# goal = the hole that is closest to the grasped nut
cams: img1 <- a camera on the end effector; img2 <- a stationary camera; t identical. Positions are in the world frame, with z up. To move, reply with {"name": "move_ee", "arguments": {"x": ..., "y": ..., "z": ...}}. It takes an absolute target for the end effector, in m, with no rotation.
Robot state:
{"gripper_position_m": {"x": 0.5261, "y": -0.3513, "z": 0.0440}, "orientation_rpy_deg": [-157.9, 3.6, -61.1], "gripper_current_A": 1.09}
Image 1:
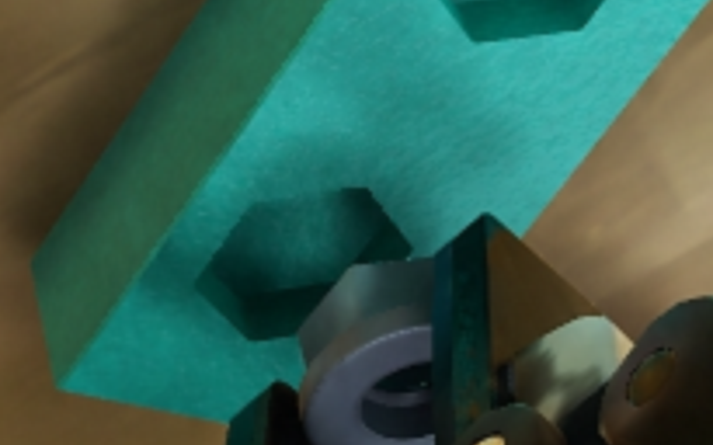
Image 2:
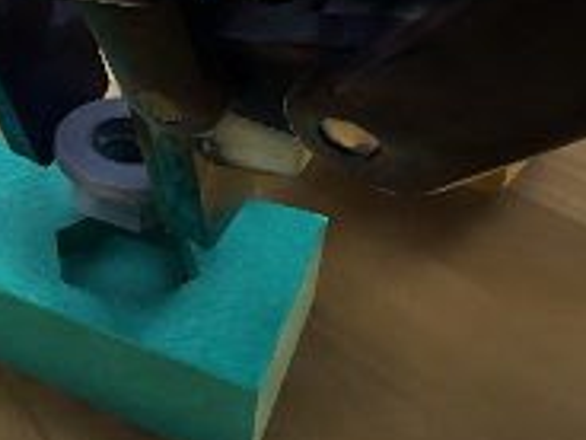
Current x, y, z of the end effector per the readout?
{"x": 0.5261, "y": -0.3513, "z": 0.0440}
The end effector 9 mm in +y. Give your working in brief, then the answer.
Now at {"x": 0.5261, "y": -0.3513, "z": 0.0440}
Move by {"x": 0.0000, "y": 0.0090, "z": 0.0000}
x: 0.5261 + 0.0000 = 0.5261
y: -0.3513 + 0.0090 = -0.3423
z: 0.0440 + 0.0000 = 0.0440
Final answer: {"name": "move_ee", "arguments": {"x": 0.5261, "y": -0.3423, "z": 0.0440}}
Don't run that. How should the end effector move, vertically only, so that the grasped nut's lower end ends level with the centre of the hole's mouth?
{"name": "move_ee", "arguments": {"x": 0.5261, "y": -0.3513, "z": 0.0362}}
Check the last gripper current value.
1.09 A
